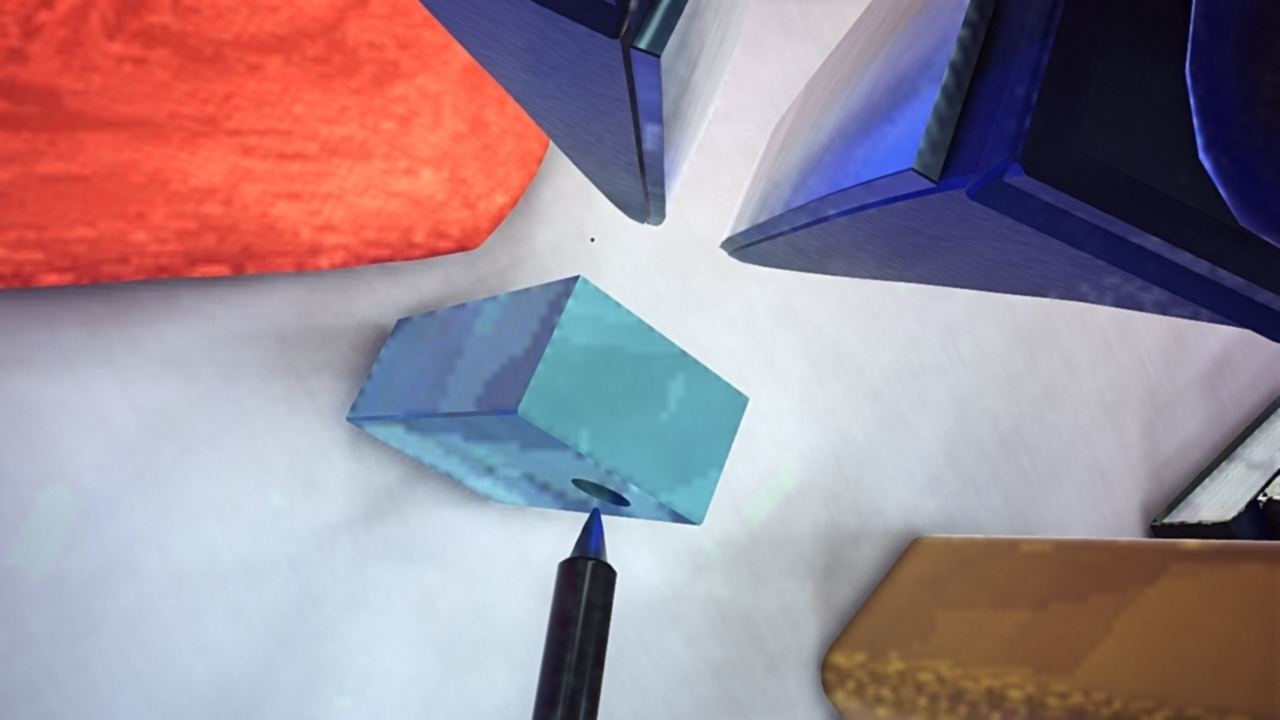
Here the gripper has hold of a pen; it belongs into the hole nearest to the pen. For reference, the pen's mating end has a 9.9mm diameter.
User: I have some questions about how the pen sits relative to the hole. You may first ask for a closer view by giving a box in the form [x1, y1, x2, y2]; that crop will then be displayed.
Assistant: [400, 390, 730, 720]
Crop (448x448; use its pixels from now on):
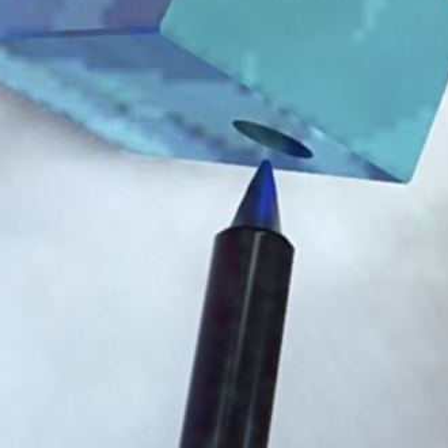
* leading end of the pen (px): x=266, y=160
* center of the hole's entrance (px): x=272, y=139
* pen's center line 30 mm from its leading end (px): x=228, y=409
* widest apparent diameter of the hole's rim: 87 px
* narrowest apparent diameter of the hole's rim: 18 px
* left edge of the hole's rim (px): x=232, y=122
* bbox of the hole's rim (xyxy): [232, 120, 313, 158]
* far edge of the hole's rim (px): x=269, y=147
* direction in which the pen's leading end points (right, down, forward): [0.12, -0.86, 0.49]
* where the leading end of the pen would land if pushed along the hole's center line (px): x=272, y=147
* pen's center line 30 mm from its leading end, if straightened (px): x=167, y=396
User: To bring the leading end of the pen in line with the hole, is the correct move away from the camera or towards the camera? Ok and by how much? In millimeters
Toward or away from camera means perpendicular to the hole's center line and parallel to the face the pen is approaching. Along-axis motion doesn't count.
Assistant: towards, 5 mm
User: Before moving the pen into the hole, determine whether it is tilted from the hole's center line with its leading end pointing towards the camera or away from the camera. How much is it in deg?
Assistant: away, 10 degrees
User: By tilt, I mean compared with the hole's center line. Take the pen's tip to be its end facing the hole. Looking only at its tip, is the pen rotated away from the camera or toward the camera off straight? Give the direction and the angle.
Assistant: Away from the camera, 10°
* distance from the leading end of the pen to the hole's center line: 5 mm
